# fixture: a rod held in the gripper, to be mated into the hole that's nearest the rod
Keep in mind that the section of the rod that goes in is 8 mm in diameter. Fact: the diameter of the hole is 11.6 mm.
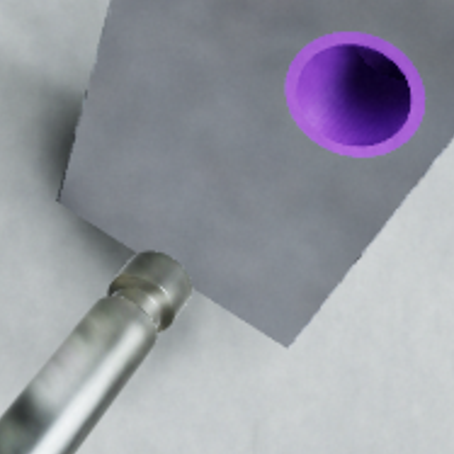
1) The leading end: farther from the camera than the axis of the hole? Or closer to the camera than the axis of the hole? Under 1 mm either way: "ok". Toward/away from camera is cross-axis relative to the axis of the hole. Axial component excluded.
farther
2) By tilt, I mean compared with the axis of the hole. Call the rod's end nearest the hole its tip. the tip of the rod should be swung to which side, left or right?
right
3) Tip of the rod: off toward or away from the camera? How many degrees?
Away, 6°
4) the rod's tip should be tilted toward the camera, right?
yes
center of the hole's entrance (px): (351, 97)
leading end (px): (160, 278)
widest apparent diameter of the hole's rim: 116 px
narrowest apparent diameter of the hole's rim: 100 px
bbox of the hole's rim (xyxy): [297, 44, 411, 146]
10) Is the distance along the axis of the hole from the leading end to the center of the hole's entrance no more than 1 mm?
no
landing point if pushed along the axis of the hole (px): (245, 178)
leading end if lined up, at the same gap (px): (260, 210)
